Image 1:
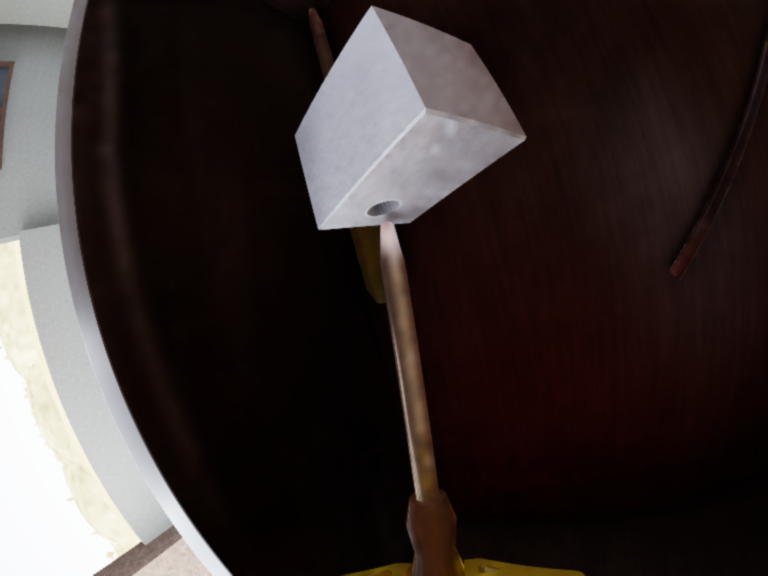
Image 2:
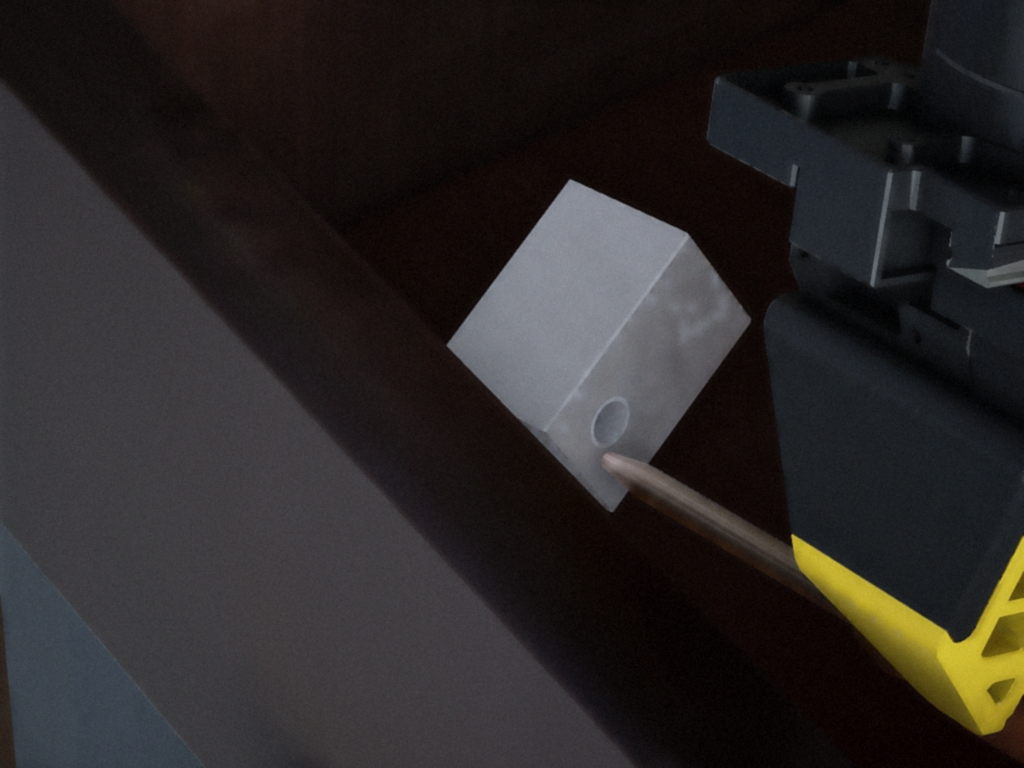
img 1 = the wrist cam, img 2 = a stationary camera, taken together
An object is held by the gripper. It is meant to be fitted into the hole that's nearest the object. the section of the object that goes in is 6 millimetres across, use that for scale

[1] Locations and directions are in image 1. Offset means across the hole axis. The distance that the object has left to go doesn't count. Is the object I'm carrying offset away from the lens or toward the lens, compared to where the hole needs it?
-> It's offset away from the lens.

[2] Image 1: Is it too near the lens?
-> No

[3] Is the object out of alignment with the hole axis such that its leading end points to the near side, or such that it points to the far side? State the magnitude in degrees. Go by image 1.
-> 1 deg to the far side

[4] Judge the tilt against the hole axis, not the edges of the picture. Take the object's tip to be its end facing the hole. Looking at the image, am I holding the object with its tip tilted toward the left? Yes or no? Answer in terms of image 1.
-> No

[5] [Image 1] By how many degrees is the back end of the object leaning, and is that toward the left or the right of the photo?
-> 8°, toward the left.
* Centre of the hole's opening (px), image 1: [383, 208]
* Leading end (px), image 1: [386, 223]
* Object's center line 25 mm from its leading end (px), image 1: [401, 321]
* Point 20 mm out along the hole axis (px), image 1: [409, 288]
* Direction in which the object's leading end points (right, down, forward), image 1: [-0.15, -0.98, 0.15]
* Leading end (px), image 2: [608, 460]
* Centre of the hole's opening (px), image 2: [610, 422]
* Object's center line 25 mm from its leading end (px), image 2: [697, 512]
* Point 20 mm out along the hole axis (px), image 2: [693, 464]
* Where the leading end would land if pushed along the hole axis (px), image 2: [601, 456]
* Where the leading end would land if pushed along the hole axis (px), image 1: [384, 217]

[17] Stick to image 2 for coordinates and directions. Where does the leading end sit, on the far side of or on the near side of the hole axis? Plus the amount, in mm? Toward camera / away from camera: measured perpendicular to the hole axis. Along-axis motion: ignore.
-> 2.1 mm to the far side

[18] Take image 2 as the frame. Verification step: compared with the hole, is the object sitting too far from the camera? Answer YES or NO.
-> YES
